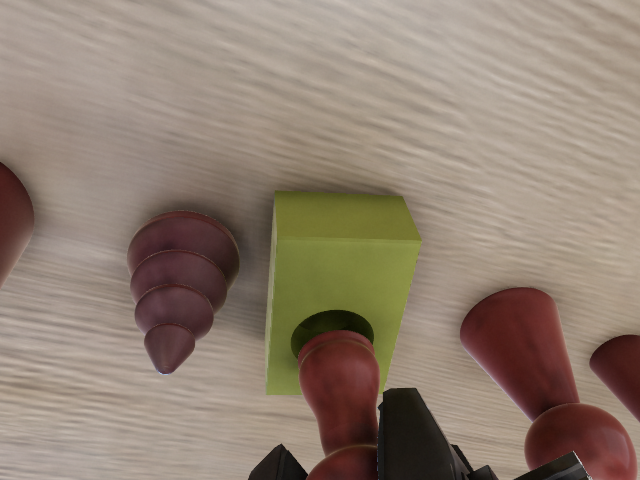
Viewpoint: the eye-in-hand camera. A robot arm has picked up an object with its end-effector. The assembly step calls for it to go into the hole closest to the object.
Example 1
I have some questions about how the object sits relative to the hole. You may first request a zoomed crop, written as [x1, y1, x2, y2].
[200, 230, 450, 480]
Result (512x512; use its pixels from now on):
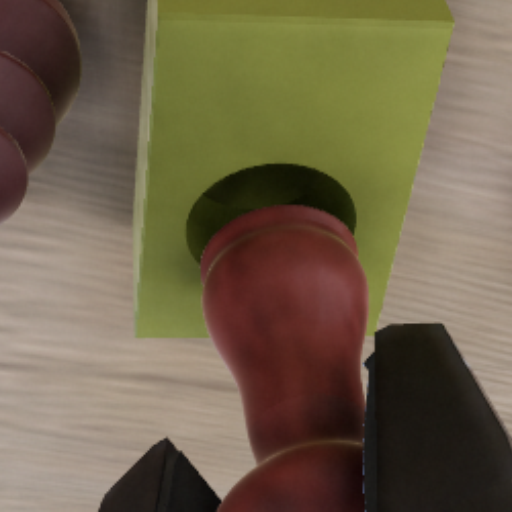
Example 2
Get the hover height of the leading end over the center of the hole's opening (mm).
3
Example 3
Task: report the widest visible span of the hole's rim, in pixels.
172
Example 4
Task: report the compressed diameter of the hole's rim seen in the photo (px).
122
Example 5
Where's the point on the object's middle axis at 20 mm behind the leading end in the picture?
[297, 364]
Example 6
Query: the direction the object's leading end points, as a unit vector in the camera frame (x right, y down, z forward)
[-0.10, -0.55, 0.83]
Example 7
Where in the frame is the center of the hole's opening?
[271, 227]
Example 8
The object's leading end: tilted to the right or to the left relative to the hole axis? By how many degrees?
1° left
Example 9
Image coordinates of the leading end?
[278, 260]
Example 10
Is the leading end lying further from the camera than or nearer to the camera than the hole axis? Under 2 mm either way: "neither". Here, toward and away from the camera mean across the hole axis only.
further
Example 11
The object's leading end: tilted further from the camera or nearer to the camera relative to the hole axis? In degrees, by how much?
1° further
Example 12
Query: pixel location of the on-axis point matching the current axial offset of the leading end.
[273, 240]
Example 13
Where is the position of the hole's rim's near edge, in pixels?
[261, 164]
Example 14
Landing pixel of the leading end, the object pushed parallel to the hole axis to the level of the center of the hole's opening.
[276, 248]
